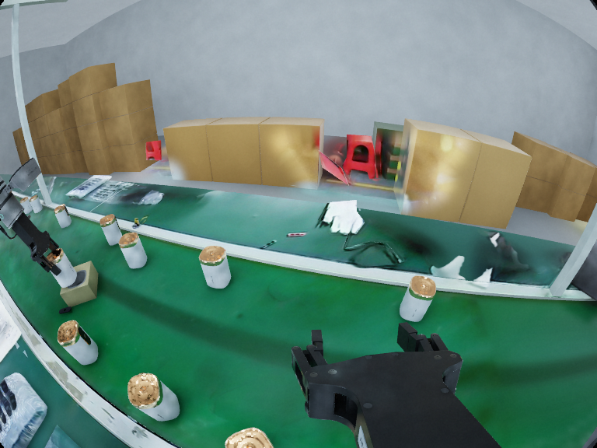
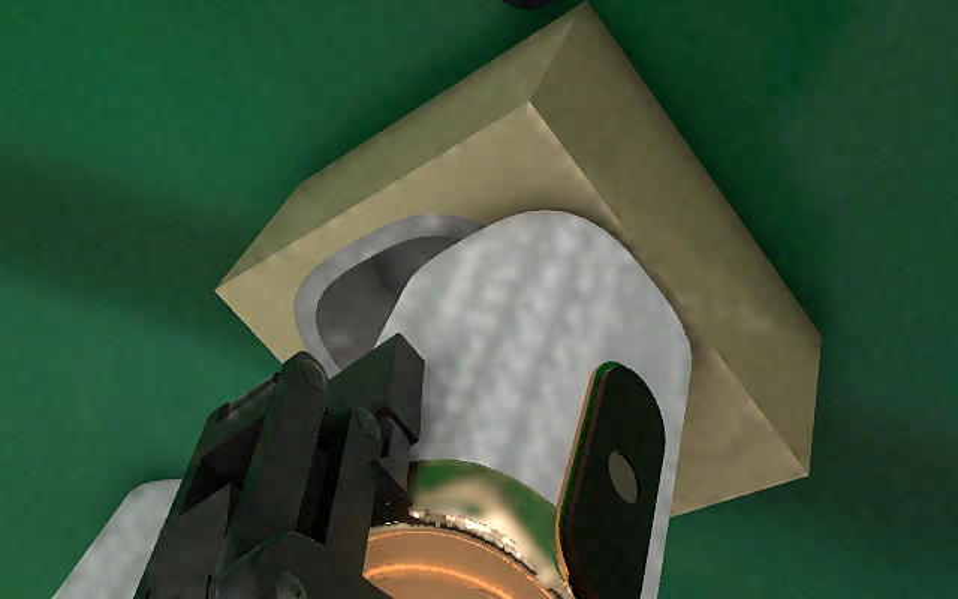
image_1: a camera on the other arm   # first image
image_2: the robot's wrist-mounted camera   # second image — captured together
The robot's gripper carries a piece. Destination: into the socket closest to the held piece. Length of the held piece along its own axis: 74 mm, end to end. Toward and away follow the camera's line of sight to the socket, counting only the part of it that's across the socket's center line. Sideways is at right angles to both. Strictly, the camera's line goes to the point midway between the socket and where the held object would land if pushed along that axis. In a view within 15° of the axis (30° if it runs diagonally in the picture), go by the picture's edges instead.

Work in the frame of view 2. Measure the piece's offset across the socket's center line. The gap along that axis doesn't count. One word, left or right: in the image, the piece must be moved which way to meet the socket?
left

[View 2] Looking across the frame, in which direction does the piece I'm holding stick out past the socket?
To the right.

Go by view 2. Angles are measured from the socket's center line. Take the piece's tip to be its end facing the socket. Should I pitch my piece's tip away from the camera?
No.

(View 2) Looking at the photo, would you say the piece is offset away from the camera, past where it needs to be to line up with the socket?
No

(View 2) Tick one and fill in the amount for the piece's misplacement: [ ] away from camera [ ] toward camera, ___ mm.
Toward camera, 17.3 mm

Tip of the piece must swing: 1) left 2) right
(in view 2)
2

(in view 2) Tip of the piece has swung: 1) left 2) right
1

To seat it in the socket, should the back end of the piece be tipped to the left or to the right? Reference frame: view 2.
left
